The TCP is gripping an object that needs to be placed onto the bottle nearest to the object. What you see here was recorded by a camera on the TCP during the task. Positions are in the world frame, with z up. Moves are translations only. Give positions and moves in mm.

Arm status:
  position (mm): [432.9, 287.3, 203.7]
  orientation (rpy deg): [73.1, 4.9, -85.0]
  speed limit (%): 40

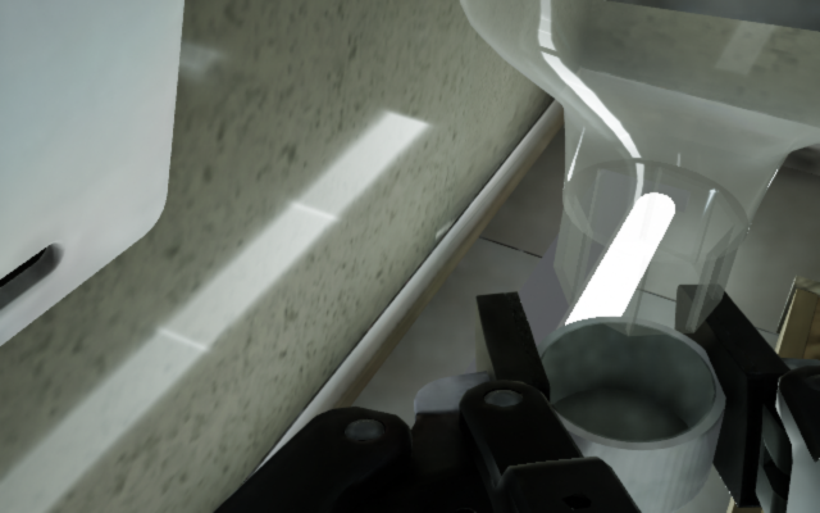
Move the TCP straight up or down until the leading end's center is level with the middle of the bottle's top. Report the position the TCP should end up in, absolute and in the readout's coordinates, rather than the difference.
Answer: [432.9, 287.3, 189.4]
